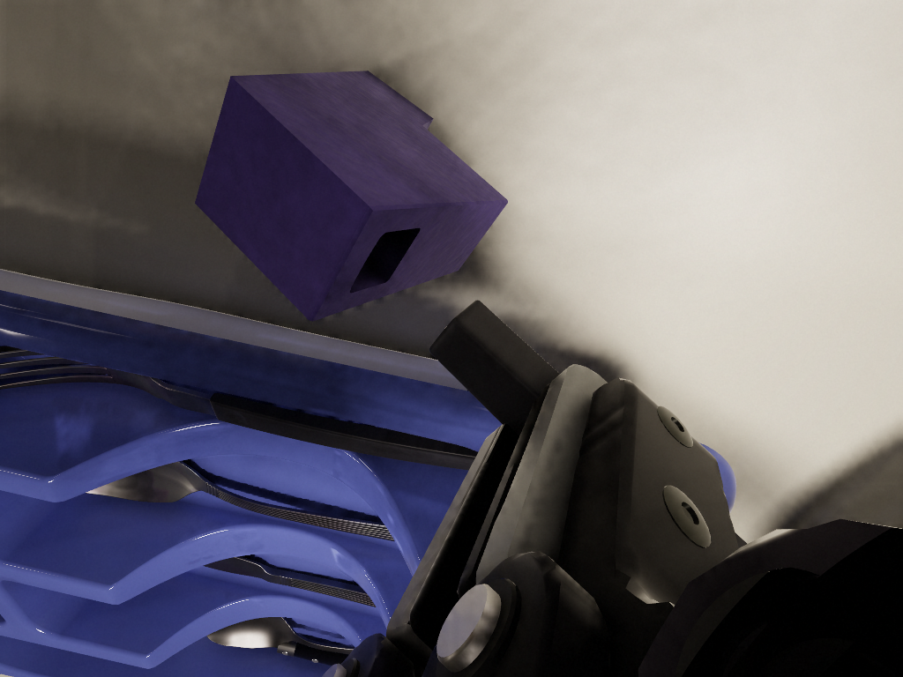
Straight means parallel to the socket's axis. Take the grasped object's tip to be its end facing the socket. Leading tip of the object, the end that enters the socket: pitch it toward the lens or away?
Away
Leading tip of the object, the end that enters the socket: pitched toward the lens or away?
Toward the lens
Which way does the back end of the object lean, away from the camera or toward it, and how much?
Away from the camera, 5 degrees.
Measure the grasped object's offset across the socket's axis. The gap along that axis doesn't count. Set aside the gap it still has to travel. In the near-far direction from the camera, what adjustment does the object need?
Move it nearer the camera.
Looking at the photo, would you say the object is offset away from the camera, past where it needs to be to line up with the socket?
Yes
